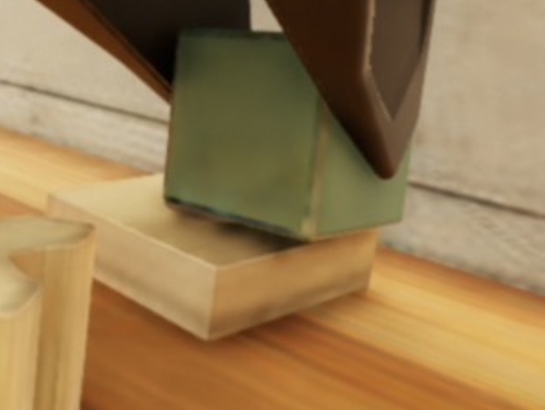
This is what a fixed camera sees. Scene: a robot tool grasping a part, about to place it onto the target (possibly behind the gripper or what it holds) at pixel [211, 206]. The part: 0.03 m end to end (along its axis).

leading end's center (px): (280, 213)
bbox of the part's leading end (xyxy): [158, 191, 405, 245]
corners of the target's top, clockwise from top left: (45, 189), (205, 167), (381, 224), (221, 268)
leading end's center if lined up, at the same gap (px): (213, 193)
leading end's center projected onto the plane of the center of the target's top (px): (278, 227)

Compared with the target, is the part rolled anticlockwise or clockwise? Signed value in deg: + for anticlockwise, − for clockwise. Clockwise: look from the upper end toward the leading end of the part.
2

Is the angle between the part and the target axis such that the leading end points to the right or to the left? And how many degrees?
right, 1°

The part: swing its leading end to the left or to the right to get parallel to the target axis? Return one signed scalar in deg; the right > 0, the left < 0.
-1

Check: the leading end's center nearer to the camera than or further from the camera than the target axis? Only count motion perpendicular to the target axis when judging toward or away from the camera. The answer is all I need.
nearer

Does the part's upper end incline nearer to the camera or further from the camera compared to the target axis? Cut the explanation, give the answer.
further

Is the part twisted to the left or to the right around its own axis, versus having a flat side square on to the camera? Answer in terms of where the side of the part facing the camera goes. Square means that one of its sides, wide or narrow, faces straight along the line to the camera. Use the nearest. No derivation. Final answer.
left

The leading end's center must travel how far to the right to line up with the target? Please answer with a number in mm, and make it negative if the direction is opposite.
-11.8

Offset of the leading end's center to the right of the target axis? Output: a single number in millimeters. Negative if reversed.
11.8
